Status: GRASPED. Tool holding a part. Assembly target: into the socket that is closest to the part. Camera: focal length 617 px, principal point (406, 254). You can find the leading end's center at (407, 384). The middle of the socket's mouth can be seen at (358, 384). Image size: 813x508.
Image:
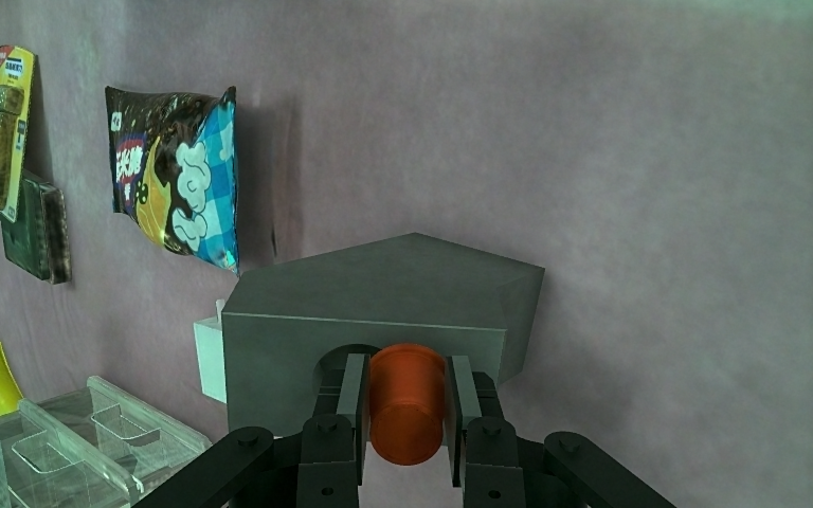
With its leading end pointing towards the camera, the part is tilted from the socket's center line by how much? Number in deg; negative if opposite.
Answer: -6
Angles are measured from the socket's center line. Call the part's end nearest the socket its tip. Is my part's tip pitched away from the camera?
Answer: Yes.
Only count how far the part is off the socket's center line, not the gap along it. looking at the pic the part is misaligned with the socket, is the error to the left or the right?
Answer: to the right
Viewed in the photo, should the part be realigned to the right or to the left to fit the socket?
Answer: Left
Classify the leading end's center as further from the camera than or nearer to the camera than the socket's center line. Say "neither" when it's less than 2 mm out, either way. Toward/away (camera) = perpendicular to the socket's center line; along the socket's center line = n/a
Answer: Nearer
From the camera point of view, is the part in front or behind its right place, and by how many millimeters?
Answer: In front, 6 mm
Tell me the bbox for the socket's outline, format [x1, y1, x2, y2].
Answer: [311, 343, 406, 422]
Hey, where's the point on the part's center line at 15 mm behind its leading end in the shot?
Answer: (406, 409)
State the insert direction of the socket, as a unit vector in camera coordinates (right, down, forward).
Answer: [0.00, -0.41, 0.91]
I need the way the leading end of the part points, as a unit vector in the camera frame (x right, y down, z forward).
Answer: [0.01, -0.31, 0.95]
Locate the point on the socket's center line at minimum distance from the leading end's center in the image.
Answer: (357, 396)
